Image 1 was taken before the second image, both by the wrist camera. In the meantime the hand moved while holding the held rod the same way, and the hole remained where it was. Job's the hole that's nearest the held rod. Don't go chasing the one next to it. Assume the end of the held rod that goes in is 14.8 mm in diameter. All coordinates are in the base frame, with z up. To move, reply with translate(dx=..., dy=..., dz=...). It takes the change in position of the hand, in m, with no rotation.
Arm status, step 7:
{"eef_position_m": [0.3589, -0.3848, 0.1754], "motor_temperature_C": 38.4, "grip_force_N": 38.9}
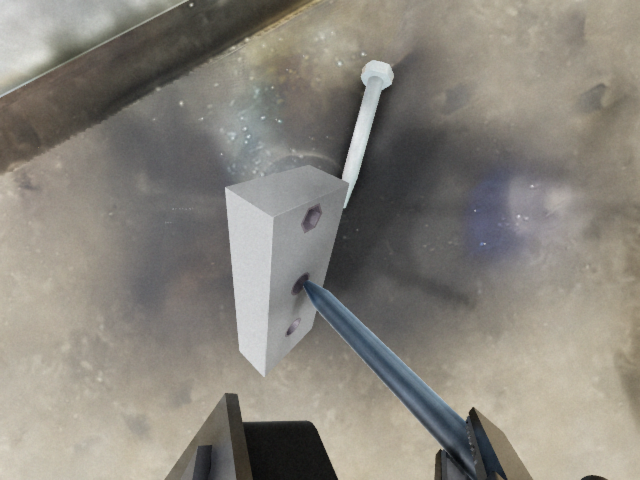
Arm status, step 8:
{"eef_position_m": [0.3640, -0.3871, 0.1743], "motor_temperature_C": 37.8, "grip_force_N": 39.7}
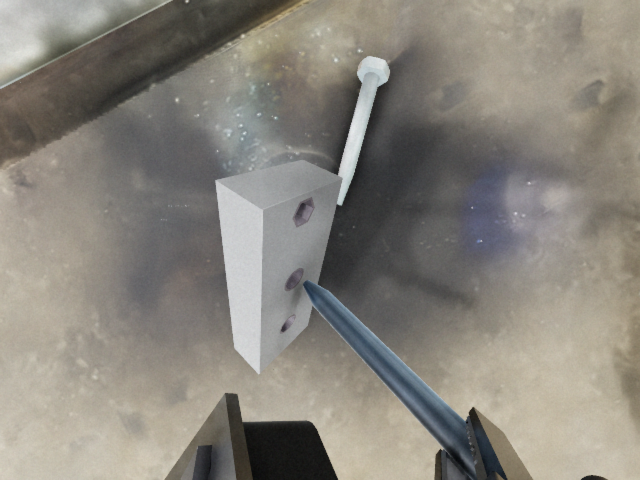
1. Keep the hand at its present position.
translate(dx=0.0000, dy=0.0000, dz=0.0000)
